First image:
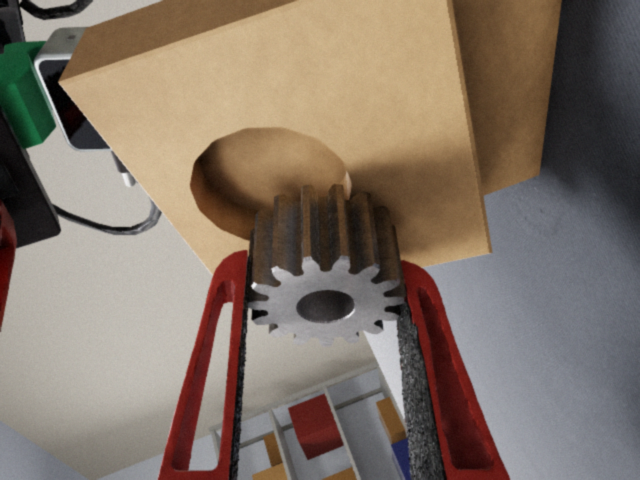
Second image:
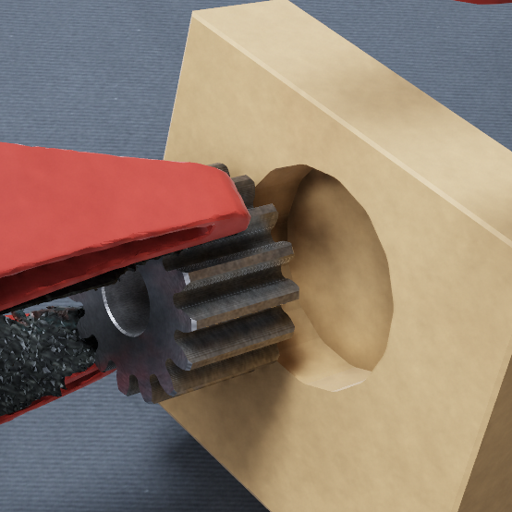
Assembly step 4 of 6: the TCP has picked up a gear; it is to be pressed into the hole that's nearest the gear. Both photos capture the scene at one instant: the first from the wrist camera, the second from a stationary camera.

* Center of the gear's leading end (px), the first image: [322, 234]
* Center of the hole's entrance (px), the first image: [271, 191]
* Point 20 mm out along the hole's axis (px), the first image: [267, 247]
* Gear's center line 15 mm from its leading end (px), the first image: [324, 275]
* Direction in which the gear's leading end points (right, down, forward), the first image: [-0.03, -0.76, 0.65]
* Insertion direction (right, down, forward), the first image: [-0.01, -0.75, 0.66]
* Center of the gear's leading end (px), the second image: [231, 267]
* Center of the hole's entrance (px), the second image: [311, 278]
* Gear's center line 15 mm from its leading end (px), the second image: [170, 283]
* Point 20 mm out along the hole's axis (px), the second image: [229, 302]
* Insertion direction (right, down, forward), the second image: [0.73, -0.20, 0.66]
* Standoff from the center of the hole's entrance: 2.4 mm
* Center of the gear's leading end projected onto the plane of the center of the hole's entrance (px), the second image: [241, 264]
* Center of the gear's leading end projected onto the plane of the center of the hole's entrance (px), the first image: [322, 228]

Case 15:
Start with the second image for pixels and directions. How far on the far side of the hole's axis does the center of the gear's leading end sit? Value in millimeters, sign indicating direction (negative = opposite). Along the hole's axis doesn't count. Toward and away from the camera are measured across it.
19.7

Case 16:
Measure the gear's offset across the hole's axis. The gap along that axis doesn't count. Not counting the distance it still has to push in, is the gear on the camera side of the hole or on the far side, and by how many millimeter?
On the far side, 19.7 mm.

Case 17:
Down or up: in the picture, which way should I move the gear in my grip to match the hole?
down

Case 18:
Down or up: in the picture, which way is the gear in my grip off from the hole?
up

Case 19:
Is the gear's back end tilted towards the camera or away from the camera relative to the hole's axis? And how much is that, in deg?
1° away

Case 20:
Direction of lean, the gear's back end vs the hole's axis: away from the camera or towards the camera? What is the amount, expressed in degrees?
1° away
